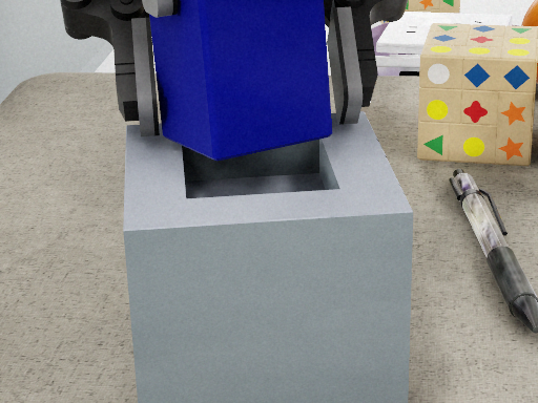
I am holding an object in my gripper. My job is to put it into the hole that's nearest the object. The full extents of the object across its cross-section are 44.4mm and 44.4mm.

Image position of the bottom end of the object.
(245, 136)
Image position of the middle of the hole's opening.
(256, 164)
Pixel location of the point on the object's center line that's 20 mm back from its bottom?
(240, 79)
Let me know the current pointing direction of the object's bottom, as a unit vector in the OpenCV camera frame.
[0.08, 0.95, 0.30]
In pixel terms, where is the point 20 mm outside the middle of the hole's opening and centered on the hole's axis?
(254, 108)
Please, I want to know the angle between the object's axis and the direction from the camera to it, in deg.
76
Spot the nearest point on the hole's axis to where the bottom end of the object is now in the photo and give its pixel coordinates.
(256, 150)
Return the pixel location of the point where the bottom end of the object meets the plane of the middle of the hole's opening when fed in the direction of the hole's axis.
(246, 150)
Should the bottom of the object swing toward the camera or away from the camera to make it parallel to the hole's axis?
Away
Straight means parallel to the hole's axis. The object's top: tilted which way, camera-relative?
Away from the camera.
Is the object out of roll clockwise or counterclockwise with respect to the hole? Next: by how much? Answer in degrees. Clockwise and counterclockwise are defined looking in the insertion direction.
23° counterclockwise
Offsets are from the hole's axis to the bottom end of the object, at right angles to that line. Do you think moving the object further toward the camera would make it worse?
No
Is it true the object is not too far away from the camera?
No
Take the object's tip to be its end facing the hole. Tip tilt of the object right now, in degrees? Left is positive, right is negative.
-3°
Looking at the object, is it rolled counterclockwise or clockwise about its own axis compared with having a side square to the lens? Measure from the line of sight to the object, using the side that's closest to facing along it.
Counterclockwise
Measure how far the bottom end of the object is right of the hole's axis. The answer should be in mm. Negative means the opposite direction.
-3.3
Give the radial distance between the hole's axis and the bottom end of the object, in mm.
13.2
